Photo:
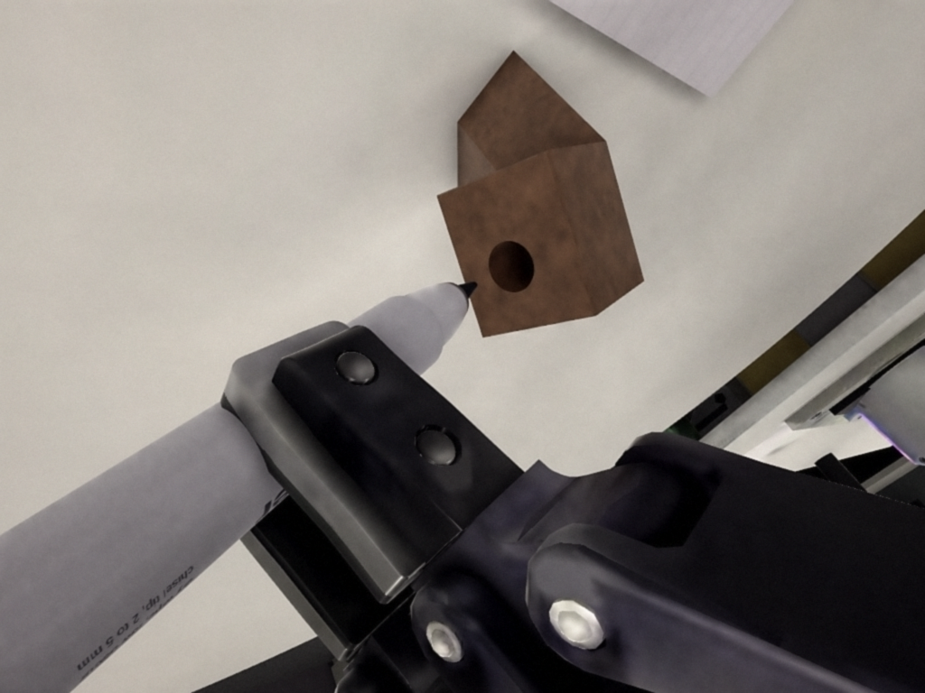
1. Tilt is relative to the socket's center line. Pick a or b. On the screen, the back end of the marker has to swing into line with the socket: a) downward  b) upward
b
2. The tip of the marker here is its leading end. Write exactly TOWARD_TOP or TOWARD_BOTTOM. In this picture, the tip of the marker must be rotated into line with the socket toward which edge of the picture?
TOWARD_BOTTOM
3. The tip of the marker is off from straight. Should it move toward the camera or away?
toward
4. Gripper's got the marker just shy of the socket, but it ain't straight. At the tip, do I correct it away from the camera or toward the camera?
Toward
